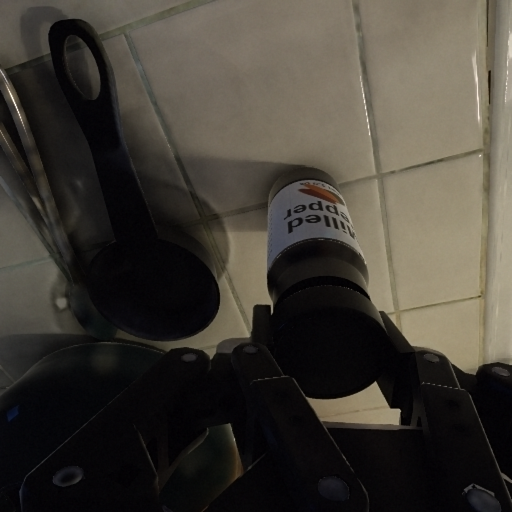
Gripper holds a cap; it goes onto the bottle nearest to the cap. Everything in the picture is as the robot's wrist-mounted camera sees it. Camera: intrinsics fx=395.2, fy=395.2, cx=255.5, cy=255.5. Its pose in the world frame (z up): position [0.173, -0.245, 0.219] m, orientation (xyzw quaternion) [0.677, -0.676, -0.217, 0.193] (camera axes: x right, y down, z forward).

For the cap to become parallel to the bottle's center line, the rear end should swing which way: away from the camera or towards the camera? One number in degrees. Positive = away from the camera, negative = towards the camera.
+4.0
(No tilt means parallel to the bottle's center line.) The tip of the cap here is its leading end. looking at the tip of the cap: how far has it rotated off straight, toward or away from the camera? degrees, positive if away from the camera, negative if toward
+4.0°
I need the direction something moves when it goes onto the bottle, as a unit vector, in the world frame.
[0.00, 0.00, -1.00]
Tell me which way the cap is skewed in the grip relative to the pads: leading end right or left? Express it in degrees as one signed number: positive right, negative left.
+0.5
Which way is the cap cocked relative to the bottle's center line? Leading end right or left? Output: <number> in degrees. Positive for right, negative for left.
-1.3
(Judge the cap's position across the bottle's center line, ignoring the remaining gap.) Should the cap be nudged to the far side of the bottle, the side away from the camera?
No
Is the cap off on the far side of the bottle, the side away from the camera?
Yes
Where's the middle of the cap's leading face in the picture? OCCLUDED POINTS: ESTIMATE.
[323, 332]
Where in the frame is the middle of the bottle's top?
[322, 315]
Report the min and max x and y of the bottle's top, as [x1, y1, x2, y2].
[272, 275, 373, 350]
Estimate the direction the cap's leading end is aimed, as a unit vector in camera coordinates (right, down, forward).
[0.03, -0.49, 0.87]
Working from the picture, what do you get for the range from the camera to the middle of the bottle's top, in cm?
16.1 cm
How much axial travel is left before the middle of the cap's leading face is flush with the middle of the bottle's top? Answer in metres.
0.007 m
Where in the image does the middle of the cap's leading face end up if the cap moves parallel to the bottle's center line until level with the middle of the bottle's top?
[321, 320]
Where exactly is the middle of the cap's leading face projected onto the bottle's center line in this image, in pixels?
[324, 327]
